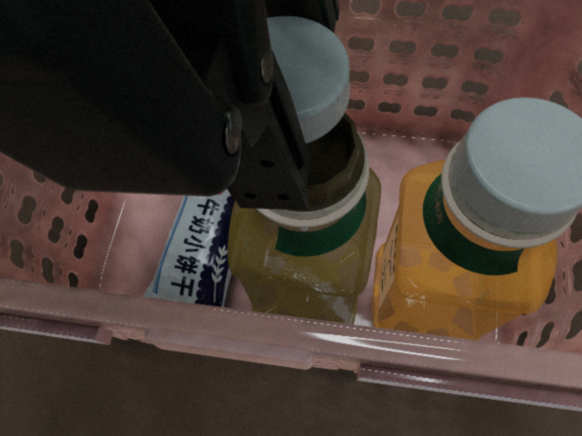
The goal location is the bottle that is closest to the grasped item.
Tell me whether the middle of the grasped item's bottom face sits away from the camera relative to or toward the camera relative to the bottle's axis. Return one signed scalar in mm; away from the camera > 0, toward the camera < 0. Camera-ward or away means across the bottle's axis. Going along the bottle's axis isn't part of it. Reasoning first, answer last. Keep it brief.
Bottom at (284,93), bottle at (303,141)
Gap along the axis ≈ 3.2 mm
Pushed straight on, it lands at (285,99)
Its miss has a component of 42.3 px away from the camera
Scale that way ≈ 2.77 px/mm
Offset = 42.3 / 2.77 = 15.3 mm
Final answer: 15.3
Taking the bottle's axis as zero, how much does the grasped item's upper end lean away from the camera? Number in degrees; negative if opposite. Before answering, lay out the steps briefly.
If it were straight, the grasped item would be seen about 38° from end-on
It's seen about 39° from end-on
Its upper end leans 39 - 38 = 1° away from the camera, so its bottom points toward the camera
Final answer: 1
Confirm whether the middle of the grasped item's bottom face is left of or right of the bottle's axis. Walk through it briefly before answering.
Bottom at (284,93), bottle at (303,141)
Gap along the axis ≈ 3.2 mm
Pushed straight on, it lands at (285,99)
Its miss has a component of 15.4 px left
Scale that way ≈ 3.31 px/mm
Offset = 15.4 / 3.31 = 4.7 mm
Final answer: left
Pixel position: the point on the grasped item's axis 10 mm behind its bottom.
(282,70)
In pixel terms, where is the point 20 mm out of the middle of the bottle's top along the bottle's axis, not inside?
(301,99)
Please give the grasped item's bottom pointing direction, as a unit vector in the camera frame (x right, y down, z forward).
[0.06, 0.42, 0.91]
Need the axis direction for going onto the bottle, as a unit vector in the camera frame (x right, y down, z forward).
[0.04, 0.40, 0.92]
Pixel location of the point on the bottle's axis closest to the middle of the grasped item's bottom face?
(303,135)
